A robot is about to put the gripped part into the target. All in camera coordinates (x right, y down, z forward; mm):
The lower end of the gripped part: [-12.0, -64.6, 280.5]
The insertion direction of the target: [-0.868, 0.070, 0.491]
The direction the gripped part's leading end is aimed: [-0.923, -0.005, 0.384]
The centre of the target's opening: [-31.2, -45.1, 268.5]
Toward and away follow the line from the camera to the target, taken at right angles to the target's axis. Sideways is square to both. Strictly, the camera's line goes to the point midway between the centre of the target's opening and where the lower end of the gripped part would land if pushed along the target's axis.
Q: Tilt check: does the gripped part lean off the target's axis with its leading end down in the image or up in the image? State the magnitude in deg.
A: up, 6 degrees
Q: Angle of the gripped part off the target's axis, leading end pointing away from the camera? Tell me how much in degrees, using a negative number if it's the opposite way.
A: -5
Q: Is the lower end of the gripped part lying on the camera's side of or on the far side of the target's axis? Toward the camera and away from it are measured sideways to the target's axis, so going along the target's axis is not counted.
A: far side
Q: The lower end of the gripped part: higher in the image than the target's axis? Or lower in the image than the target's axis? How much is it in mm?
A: higher, 12.4 mm
